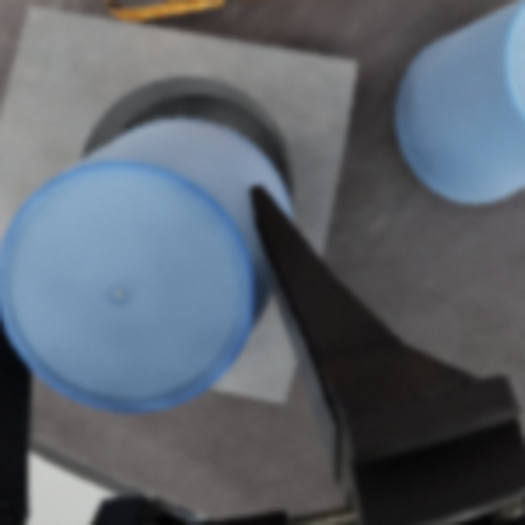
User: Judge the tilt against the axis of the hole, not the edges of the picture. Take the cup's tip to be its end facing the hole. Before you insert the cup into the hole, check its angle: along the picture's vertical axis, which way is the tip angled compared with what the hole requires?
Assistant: Up
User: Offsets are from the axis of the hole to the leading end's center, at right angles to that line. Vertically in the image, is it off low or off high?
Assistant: Low
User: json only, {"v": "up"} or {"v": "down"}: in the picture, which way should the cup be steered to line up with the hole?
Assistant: {"v": "up"}
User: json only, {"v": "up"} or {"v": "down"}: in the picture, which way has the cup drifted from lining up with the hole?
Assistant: {"v": "down"}
